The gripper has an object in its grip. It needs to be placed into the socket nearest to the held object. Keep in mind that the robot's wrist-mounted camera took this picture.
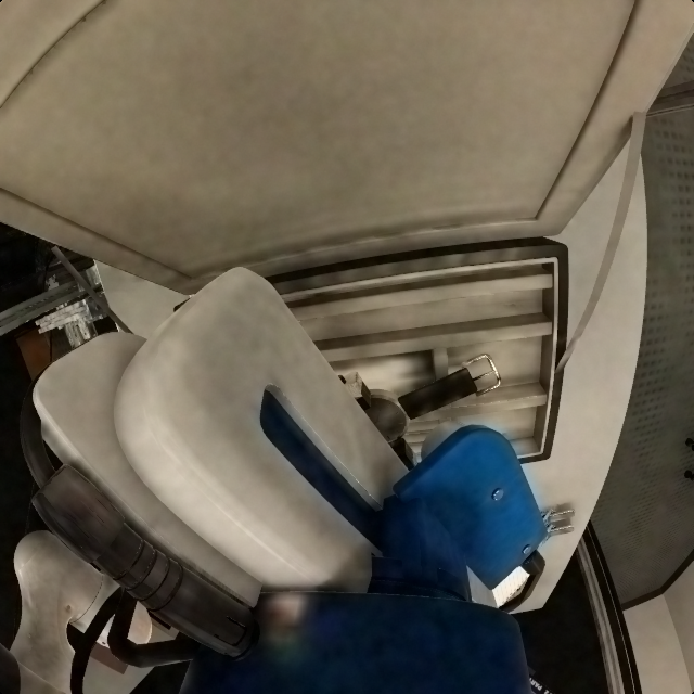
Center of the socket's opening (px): (382, 387)
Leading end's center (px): (378, 413)
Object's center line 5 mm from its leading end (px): (377, 418)
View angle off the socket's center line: 32°
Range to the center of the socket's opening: 21.6 cm
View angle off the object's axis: 37°
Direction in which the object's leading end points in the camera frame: [0.19, -0.43, 0.88]
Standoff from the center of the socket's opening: 31 mm
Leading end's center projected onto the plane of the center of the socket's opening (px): (382, 384)
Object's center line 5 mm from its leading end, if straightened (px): (377, 418)

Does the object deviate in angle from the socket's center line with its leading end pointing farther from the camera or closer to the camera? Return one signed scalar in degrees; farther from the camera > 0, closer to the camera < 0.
-1
